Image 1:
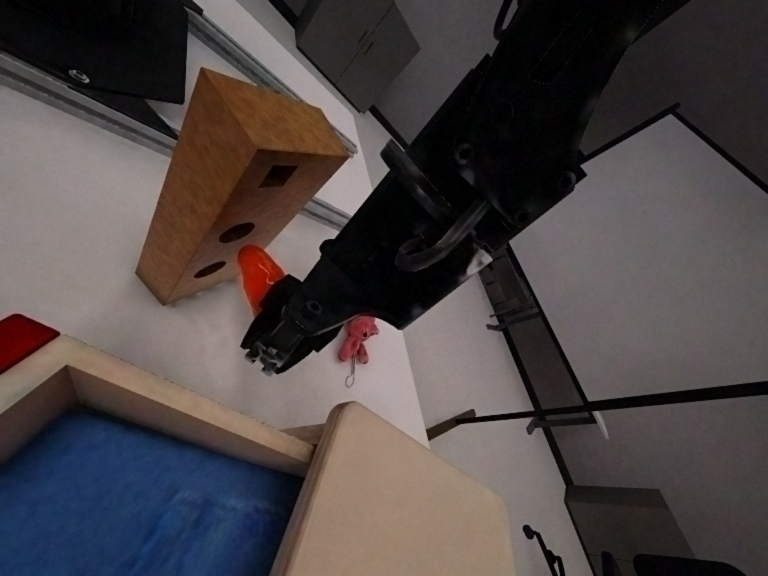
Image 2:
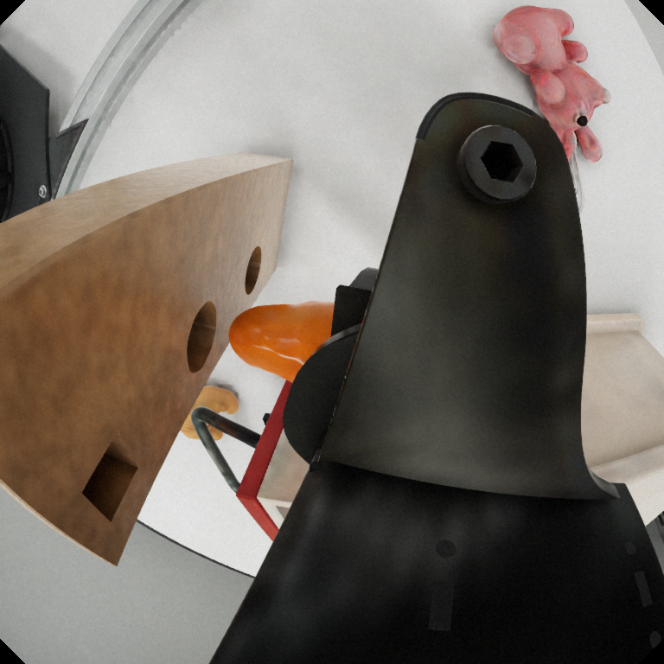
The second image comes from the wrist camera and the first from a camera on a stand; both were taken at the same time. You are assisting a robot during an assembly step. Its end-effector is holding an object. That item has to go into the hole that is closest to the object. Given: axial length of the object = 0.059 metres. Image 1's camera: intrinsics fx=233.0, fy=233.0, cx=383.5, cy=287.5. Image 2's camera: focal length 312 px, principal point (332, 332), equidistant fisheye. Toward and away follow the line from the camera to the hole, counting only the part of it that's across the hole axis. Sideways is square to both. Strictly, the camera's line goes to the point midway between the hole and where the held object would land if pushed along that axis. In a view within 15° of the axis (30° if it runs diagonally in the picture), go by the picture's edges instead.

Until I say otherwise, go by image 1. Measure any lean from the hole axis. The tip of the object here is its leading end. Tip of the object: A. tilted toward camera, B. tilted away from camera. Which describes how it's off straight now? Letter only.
A
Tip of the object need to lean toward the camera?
No
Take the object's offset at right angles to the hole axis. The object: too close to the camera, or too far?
Too far
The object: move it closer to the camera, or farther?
Closer
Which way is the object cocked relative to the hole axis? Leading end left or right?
Right
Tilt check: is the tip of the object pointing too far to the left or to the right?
right
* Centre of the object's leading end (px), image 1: (245, 245)
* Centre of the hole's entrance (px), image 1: (237, 232)
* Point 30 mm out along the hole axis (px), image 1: (273, 281)
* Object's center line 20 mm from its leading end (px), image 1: (264, 279)
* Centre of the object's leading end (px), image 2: (229, 331)
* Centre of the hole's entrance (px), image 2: (202, 337)
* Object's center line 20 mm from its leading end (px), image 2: (303, 343)
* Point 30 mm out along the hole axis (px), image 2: (313, 364)
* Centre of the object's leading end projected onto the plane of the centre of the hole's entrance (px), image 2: (207, 325)
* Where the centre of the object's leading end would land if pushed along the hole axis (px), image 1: (238, 235)
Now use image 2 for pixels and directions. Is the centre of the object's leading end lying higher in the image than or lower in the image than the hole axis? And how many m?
Higher, 0.0033 m
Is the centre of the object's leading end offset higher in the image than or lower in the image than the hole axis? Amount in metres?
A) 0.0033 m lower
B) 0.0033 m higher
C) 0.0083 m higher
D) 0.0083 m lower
B
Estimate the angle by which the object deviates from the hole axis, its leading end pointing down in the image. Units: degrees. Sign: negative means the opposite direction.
3.9
